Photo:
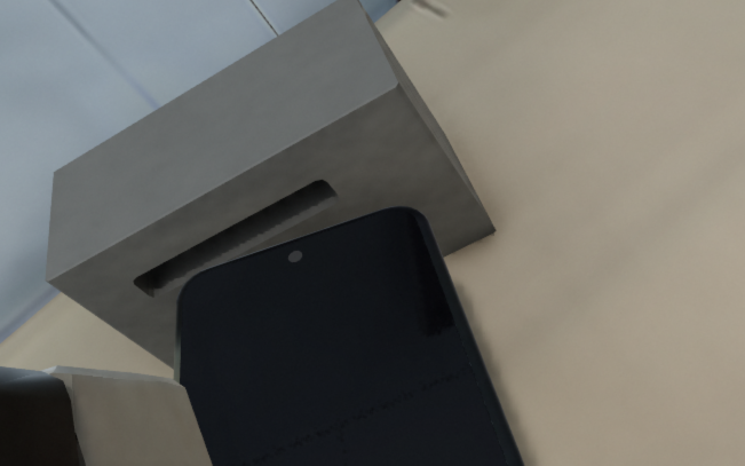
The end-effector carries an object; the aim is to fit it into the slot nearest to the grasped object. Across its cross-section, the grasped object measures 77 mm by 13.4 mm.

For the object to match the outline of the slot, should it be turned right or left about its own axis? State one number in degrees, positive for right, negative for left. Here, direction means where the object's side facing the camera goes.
-11

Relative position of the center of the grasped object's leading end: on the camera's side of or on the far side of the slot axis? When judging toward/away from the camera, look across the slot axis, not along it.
camera's side

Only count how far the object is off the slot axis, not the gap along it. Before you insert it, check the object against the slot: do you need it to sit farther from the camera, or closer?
Farther

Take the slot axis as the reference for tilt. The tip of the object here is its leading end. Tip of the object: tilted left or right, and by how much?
Right by 4°

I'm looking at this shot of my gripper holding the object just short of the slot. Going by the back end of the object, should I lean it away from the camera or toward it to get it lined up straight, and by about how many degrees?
Away from the camera, 8°

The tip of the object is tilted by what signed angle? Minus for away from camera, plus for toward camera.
-8°
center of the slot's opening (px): [233, 241]
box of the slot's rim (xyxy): [129, 176, 342, 299]
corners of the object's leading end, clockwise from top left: [188, 271], [402, 199], [413, 229], [205, 298]
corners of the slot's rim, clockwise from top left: [129, 280], [322, 176], [342, 200], [153, 299]
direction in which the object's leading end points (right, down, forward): [-0.03, -0.52, 0.85]
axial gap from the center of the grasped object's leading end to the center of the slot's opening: 2.4 cm
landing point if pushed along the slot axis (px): [285, 193]
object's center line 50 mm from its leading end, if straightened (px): [339, 407]
